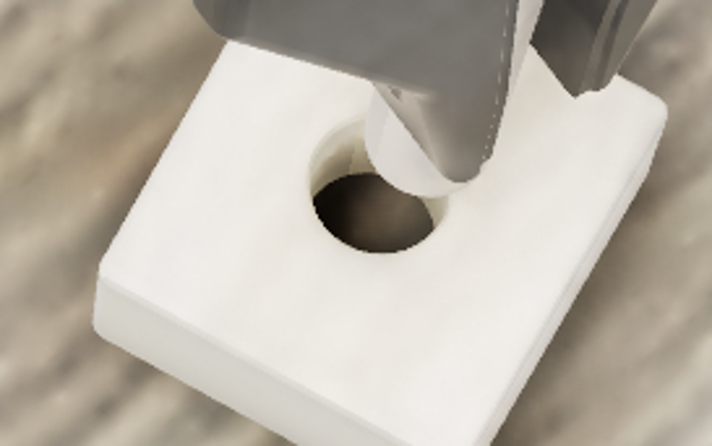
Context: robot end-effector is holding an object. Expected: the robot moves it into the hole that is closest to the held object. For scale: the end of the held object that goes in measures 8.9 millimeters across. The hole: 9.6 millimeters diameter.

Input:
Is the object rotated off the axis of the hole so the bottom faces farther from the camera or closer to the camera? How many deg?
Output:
Closer, 0.8 degrees
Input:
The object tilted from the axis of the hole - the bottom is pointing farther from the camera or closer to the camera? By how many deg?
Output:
Closer, 0.8 degrees
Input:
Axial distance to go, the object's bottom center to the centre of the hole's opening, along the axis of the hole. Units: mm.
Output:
8.5 mm
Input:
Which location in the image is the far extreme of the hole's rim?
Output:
(397, 115)
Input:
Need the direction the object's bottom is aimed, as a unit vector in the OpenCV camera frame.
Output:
[-0.07, 0.30, 0.95]
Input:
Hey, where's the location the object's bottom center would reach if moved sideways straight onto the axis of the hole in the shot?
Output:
(389, 148)
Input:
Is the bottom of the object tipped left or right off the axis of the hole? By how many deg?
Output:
Left, 0.1 degrees
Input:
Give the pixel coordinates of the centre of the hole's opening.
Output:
(381, 182)
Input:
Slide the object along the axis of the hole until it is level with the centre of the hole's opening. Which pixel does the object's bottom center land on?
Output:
(420, 170)
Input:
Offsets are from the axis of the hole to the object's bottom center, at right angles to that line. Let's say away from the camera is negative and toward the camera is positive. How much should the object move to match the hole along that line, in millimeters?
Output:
+1.5 mm
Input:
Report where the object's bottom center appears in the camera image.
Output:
(429, 136)
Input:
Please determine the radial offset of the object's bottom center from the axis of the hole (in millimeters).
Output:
2.8 mm
